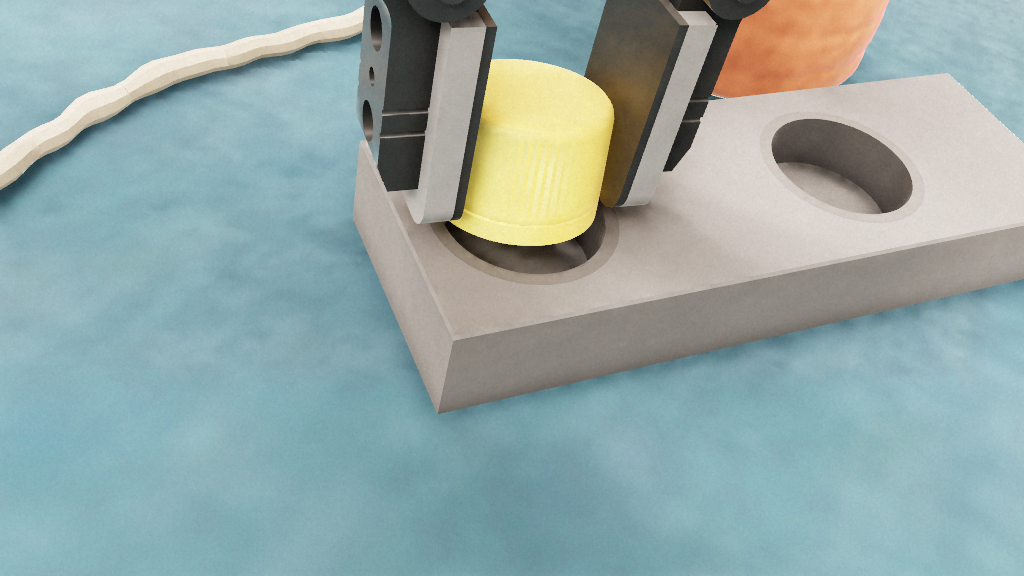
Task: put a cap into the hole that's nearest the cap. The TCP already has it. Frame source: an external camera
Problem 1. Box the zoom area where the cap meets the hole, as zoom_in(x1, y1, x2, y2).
zoom_in(330, 0, 640, 310)
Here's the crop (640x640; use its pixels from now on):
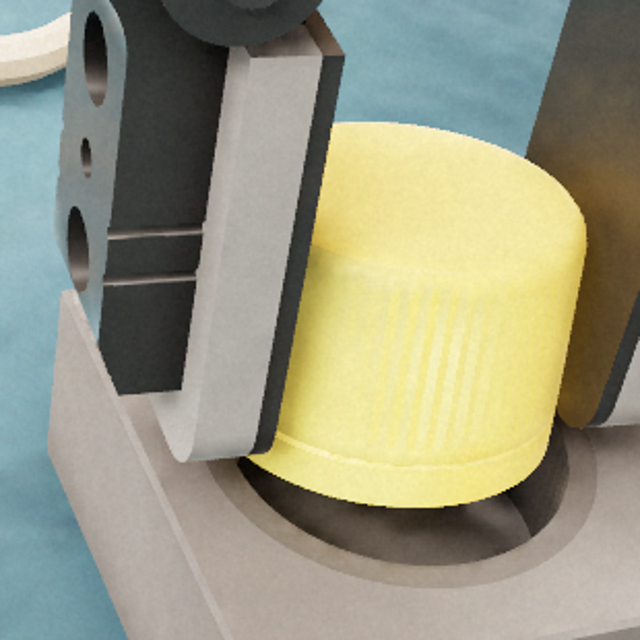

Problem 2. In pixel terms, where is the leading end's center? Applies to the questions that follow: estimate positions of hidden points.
(379, 409)

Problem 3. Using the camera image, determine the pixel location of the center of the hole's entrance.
(399, 440)

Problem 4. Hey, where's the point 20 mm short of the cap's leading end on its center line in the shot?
(413, 195)

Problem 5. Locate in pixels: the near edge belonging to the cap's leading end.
(353, 501)

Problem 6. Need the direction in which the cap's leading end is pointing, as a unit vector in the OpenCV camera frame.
[-0.14, 0.80, 0.59]

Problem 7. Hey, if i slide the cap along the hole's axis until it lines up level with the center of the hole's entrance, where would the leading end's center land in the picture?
(372, 439)

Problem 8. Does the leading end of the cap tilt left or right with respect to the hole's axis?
Right

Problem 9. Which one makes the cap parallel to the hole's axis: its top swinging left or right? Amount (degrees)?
Right, 4°

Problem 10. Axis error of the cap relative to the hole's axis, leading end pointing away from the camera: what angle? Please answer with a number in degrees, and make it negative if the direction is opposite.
-9

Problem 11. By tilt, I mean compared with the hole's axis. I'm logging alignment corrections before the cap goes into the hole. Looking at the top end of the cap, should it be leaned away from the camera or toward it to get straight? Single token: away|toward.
toward

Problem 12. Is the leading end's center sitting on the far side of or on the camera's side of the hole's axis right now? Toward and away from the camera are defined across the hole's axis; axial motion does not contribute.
Camera's side

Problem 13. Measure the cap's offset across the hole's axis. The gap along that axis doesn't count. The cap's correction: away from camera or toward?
Away from the camera.
